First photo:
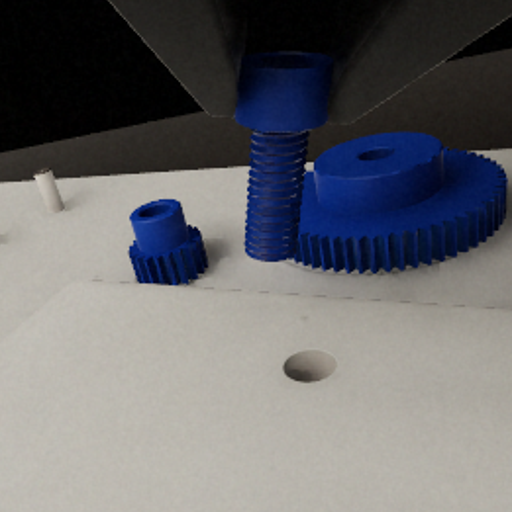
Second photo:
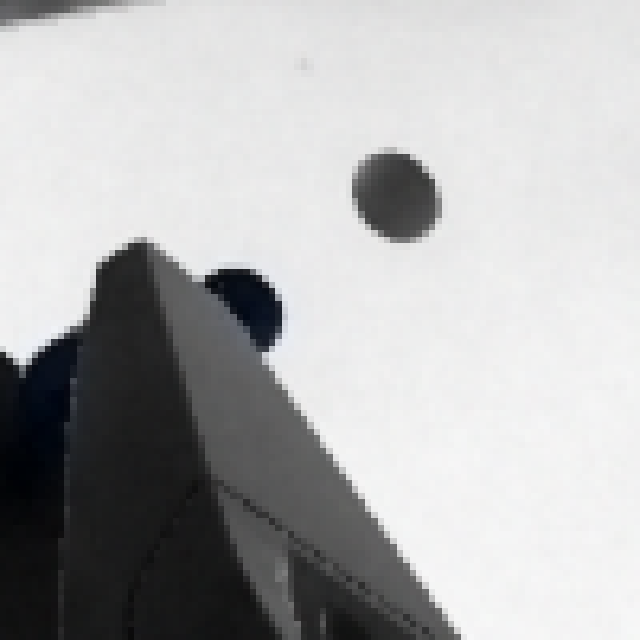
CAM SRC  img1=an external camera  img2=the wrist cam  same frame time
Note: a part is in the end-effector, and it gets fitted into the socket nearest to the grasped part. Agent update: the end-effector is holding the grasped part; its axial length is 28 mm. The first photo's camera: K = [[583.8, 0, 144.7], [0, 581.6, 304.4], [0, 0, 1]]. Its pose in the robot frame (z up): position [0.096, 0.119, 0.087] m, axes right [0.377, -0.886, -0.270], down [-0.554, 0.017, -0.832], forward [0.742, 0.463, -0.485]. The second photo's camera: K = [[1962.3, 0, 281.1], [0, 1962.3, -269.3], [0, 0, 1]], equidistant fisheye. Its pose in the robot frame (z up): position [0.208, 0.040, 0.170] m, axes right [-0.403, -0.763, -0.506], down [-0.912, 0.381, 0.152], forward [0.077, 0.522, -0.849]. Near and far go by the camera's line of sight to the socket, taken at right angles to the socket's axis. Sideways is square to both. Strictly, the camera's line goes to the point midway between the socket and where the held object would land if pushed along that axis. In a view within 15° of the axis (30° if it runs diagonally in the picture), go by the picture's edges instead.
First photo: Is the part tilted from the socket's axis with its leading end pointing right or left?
left
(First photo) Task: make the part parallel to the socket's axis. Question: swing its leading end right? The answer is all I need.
yes
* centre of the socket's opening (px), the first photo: (309,364)
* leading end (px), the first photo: (269,249)
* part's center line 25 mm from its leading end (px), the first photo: (283,85)
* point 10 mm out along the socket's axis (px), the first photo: (301,318)
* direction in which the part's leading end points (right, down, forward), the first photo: [0.04, 0.85, 0.53]
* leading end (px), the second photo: (239,311)
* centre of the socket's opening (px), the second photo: (394,196)
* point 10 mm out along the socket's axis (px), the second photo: (342,235)
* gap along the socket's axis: 23.9 mm
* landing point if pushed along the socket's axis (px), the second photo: (373,211)
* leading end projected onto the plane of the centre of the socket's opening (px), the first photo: (292,367)
